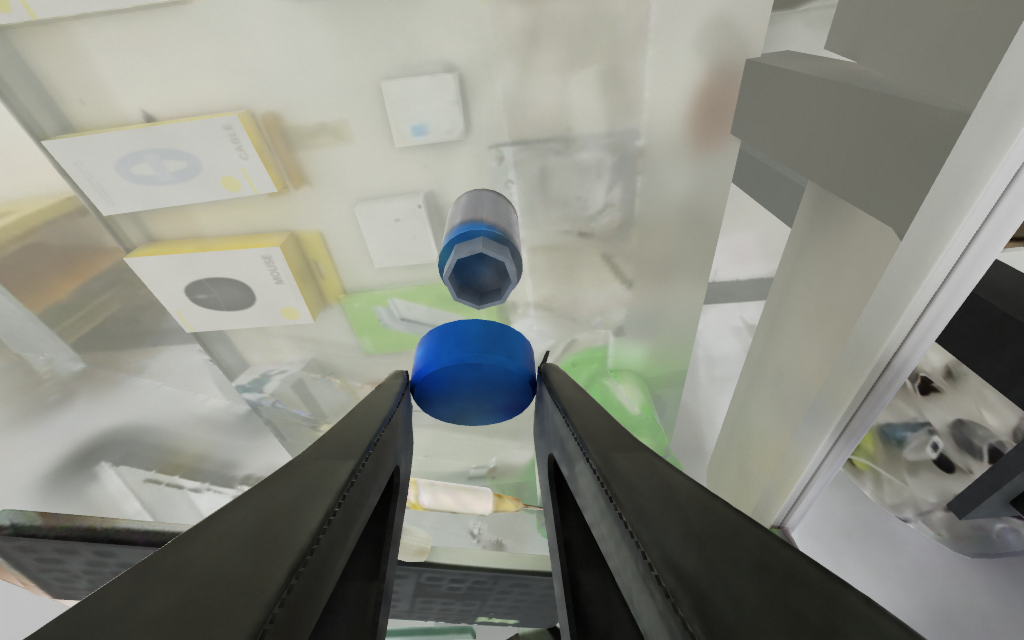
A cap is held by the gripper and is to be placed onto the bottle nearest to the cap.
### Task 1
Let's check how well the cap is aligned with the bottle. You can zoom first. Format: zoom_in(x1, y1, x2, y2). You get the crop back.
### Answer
zoom_in(340, 200, 570, 430)
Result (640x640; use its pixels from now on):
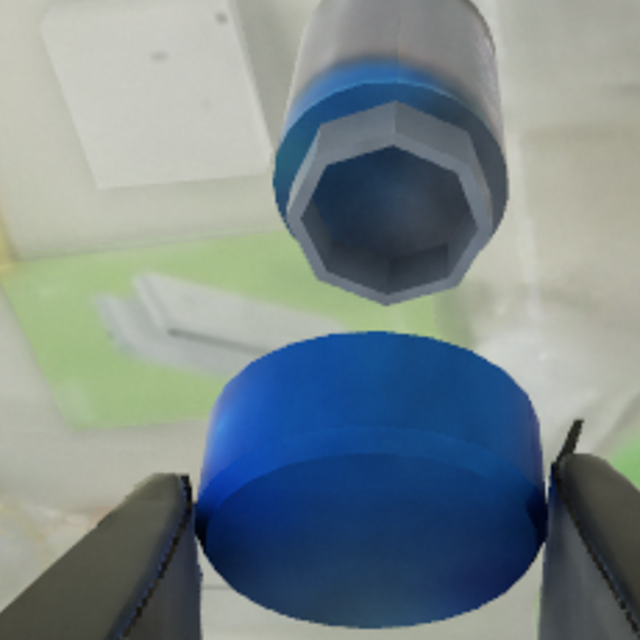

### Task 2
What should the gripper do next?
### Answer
Swing the cap's rear end 9 deg nearer to the camera, pivoting on its leading end. Then guide it straight on.

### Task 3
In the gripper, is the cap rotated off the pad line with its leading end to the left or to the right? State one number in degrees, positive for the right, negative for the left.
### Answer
0
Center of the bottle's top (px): [389, 224]
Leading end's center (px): [375, 441]
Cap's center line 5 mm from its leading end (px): [374, 494]
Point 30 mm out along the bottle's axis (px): [378, 430]
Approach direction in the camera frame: [-0.03, -0.63, 0.78]
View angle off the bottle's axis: 33 deg
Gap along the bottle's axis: 32 mm
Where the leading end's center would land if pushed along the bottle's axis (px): [388, 222]
